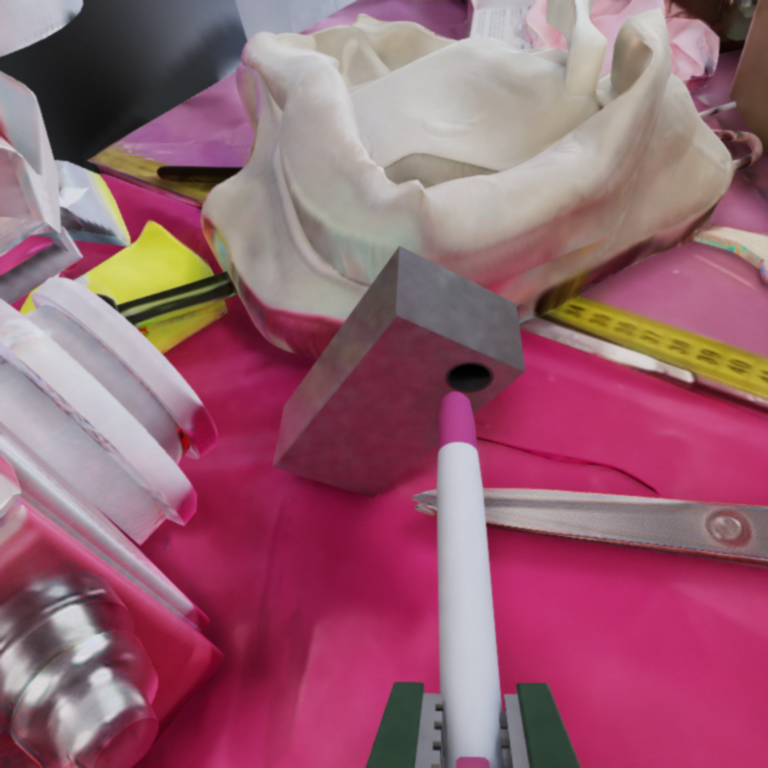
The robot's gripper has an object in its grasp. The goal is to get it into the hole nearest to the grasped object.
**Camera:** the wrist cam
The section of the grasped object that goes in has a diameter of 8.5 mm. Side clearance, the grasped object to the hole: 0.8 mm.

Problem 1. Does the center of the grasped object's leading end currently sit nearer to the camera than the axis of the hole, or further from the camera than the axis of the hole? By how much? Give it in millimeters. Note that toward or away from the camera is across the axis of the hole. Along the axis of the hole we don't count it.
nearer, 2 mm
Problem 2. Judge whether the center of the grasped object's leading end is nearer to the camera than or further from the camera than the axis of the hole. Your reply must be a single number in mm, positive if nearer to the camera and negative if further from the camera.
2
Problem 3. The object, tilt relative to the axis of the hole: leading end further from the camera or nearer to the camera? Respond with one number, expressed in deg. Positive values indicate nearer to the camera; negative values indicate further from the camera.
-7
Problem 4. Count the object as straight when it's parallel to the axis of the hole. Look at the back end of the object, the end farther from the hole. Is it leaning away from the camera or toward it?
Toward it
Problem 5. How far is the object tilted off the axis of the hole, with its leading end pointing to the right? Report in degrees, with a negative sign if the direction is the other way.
-1
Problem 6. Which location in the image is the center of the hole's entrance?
[469, 377]
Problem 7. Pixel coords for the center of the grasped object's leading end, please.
[454, 397]
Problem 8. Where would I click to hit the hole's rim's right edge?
[490, 376]
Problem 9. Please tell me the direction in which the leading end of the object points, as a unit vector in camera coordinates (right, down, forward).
[0.05, -0.70, 0.72]
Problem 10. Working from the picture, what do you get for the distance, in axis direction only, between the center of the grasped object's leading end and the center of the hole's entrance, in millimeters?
7 mm
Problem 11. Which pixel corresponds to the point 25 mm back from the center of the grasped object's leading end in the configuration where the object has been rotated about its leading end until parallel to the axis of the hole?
[458, 493]
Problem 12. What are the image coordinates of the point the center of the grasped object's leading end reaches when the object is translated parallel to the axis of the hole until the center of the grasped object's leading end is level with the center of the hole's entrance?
[454, 373]
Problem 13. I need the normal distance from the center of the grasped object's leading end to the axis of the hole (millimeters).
4 mm
